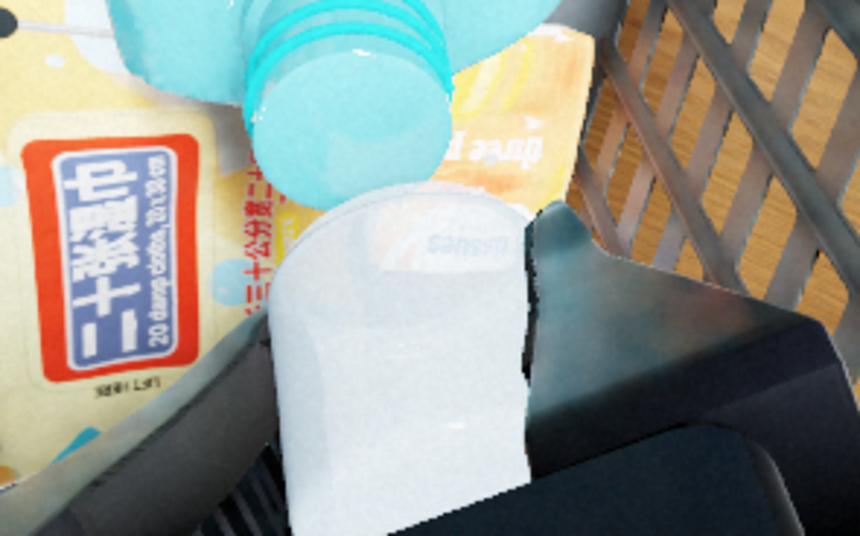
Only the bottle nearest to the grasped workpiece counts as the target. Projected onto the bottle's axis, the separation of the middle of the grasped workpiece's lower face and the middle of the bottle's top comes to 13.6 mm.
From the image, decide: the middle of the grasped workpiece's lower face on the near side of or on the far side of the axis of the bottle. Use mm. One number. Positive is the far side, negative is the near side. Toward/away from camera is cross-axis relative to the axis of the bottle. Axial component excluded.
9.4
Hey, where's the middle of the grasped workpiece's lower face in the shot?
(405, 259)
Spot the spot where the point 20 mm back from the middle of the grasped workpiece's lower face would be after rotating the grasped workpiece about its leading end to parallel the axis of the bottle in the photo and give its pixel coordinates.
(421, 384)
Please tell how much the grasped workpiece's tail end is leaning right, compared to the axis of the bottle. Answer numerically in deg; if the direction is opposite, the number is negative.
2
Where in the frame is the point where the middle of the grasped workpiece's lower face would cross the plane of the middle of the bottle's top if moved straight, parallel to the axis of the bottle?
(395, 190)
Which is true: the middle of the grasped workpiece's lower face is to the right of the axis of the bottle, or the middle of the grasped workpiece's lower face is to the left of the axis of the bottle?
Right
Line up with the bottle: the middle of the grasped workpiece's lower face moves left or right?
Left
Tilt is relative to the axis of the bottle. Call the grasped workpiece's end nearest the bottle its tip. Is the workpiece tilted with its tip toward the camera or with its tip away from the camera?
It's tilted 13° with its tip toward the camera.
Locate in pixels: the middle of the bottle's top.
(354, 139)
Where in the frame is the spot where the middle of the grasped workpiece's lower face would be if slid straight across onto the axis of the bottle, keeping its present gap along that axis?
(360, 207)
